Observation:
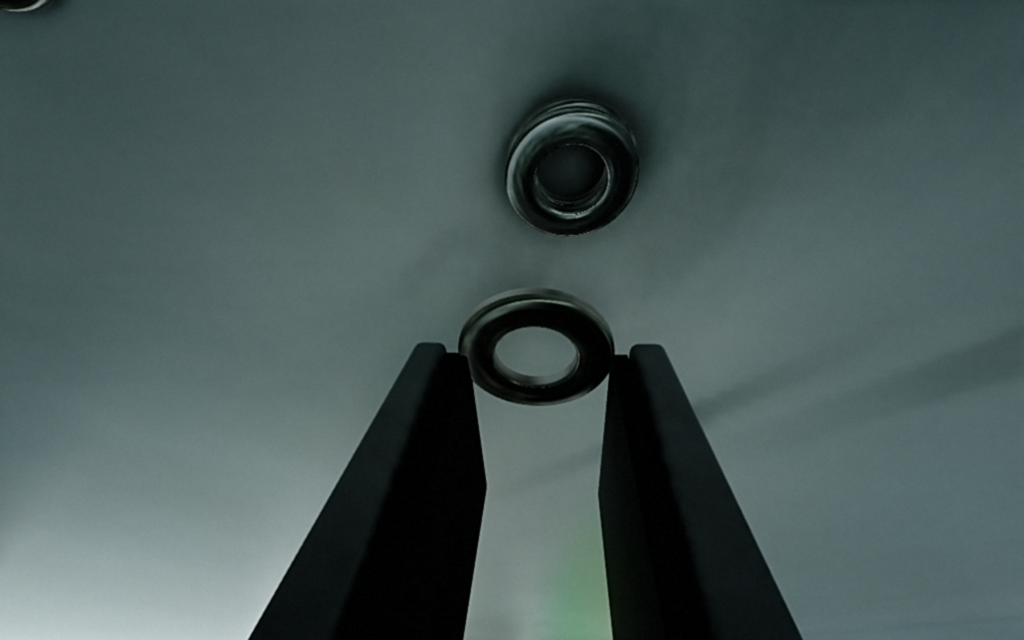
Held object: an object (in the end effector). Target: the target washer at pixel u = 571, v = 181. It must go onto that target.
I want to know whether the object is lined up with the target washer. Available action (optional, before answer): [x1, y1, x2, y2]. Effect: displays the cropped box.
[320, 0, 820, 500]
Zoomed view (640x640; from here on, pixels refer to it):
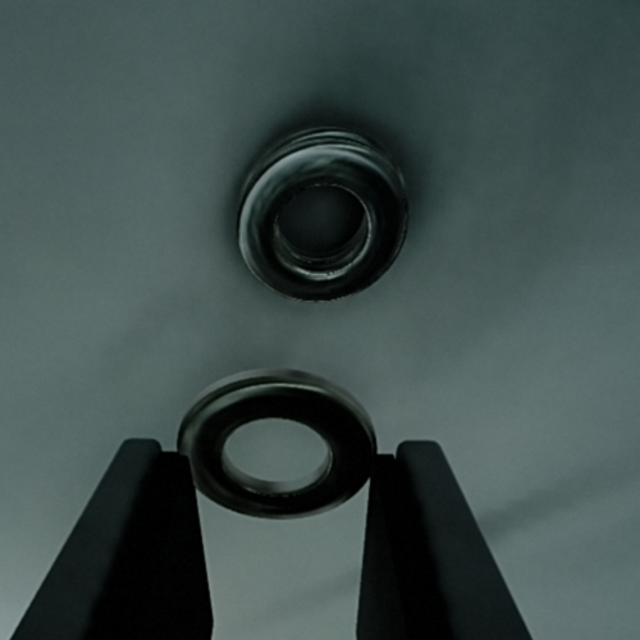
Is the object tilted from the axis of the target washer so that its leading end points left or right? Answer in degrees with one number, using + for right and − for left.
1
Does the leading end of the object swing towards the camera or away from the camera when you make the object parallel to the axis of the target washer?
towards
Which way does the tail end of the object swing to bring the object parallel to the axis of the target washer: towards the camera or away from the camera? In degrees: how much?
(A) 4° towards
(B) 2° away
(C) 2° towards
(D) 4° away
D
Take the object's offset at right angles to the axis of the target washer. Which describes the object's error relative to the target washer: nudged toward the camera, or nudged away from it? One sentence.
It's nudged away from the camera.
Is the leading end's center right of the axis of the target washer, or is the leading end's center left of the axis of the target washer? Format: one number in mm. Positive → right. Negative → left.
-6
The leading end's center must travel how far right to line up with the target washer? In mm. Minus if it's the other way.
6
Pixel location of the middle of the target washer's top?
[321, 232]
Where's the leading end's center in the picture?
[276, 445]
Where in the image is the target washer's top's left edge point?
[236, 239]
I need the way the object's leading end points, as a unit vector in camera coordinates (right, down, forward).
[0.07, -0.65, 0.75]
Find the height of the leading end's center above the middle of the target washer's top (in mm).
22 mm
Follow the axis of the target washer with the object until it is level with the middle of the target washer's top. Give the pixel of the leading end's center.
[276, 316]
